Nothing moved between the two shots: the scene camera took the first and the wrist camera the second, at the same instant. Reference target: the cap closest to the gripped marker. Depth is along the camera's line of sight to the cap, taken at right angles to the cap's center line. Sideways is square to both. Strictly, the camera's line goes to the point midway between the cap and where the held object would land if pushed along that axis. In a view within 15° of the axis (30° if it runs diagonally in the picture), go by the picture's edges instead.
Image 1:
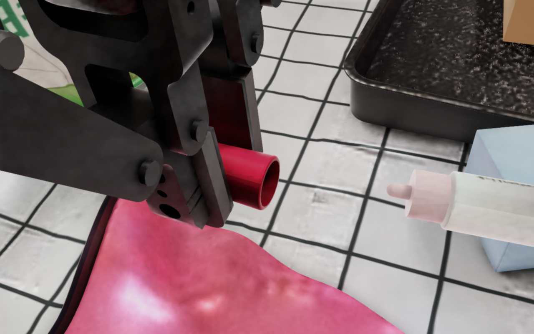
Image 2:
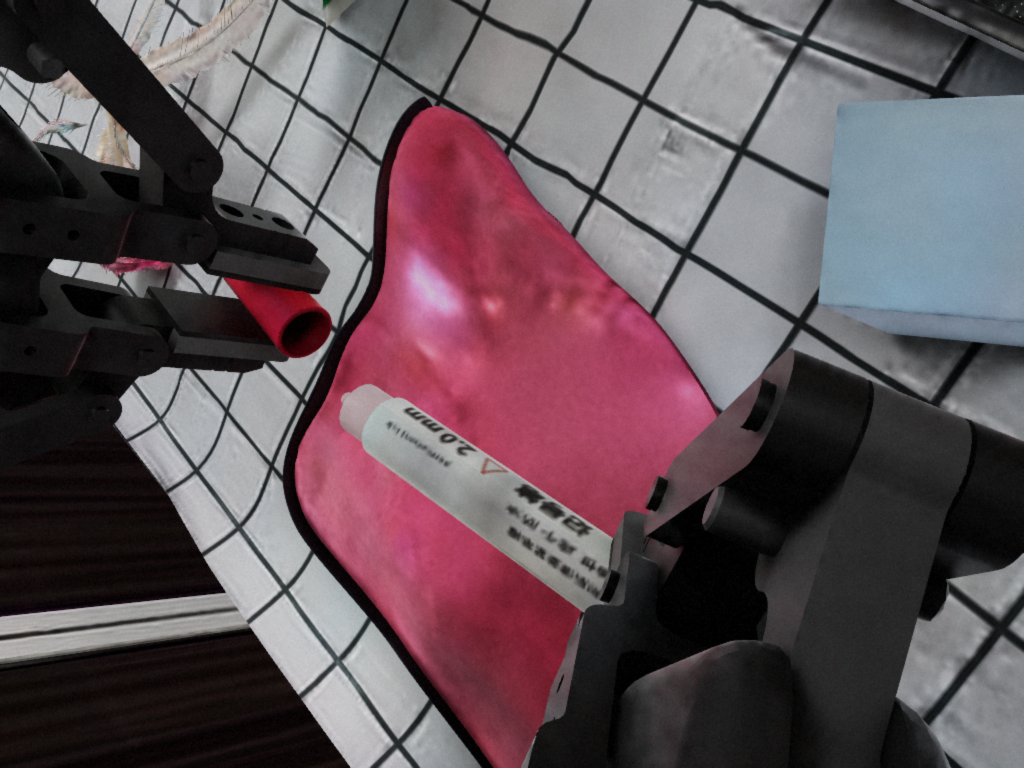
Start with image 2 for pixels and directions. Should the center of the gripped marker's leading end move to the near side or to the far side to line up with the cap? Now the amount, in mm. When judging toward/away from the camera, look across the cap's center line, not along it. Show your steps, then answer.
Image 2: leading end at [344, 396], cap at [305, 333]
Image 1: leading end at [386, 188], cap at [270, 183]
Let g be the gap along the axis, d the offset away from image 2's camera, and s the offset to the right in image 2
s ≈ -3.2 mm
In image 2 it looks 17.2 mm out along the axis: 0.72 g + 0.7 d + 0.01 s = 17.2
In image 1 it looks -6.8 mm across the axis (down is positive): 0.92 d - 0.39 s = -6.8
Solving: g = 32.4 mm, d = -8.7 mm
Answer: Far side, 8.7 mm

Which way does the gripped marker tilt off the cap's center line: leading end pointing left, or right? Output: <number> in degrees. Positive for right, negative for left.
-10

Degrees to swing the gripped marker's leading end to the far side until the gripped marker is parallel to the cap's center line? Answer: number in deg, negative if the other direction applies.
-1
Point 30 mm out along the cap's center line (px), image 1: [372, 211]
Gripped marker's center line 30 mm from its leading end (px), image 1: [507, 211]
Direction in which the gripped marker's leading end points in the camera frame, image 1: [-0.97, -0.18, 0.15]
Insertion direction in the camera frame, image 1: [-0.92, -0.24, 0.31]
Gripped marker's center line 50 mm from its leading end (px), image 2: [493, 501]
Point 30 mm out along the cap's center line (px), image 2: [364, 398]
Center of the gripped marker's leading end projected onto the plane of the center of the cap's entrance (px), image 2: [280, 323]
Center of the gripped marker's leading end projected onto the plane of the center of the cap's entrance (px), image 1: [270, 158]

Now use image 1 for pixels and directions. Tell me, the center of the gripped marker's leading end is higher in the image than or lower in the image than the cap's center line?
Higher
